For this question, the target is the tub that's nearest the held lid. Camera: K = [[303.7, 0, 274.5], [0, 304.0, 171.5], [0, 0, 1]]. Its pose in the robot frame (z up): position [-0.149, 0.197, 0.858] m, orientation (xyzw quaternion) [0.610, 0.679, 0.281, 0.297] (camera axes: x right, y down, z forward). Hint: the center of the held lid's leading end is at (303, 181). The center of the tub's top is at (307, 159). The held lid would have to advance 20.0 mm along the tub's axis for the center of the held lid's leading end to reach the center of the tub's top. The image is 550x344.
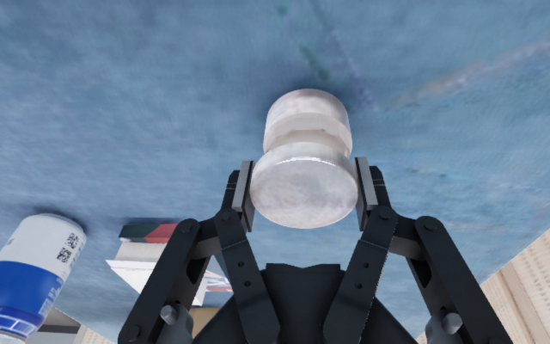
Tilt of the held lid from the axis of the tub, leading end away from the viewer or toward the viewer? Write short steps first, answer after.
If it were straight, the held lid would be seen about 50° from end-on
It's seen about 46° from end-on
Its back end leans 50 - 46 = 4° toward the viewer, so its leading end points away from the viewer
=> Away
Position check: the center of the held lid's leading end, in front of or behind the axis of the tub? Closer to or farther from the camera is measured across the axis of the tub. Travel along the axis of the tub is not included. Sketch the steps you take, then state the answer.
Leading end at (303, 181), tub at (307, 159)
Gap along the axis ≈ 20.0 mm
Pushed straight on, it lands at (303, 156)
Its miss has a component of 3.6 px toward the viewer
Scale that way ≈ 1.15 px/mm
Offset = 3.6 / 1.15 = 3.1 mm
=> In front
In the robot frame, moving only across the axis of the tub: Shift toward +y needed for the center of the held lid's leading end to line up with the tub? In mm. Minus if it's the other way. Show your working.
Move to the right ≈ 2.4 mm, along [-0.16, 0.99, 0.00]
Move away from the viewer ≈ 3.2 mm, along [0.99, 0.16, 0.00]
y: 2.4 × 0.99 + 3.2 × 0.16 = 2.9 mm
=> 2.9
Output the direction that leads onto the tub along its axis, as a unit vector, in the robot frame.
[0.00, 0.00, -1.00]
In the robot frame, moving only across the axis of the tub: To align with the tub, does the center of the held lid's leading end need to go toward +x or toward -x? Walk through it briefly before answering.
Move to the right ≈ 2.4 mm, along [-0.16, 0.99, 0.00]
Move away from the viewer ≈ 3.2 mm, along [0.99, 0.16, 0.00]
x: 2.4 × -0.16 + 3.2 × 0.99 = 2.8 mm
=> +x
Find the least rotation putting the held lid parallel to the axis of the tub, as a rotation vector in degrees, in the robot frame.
[-1, 3, 0]
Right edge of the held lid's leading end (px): (356, 180)
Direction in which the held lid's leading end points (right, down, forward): [0.07, -0.70, 0.71]
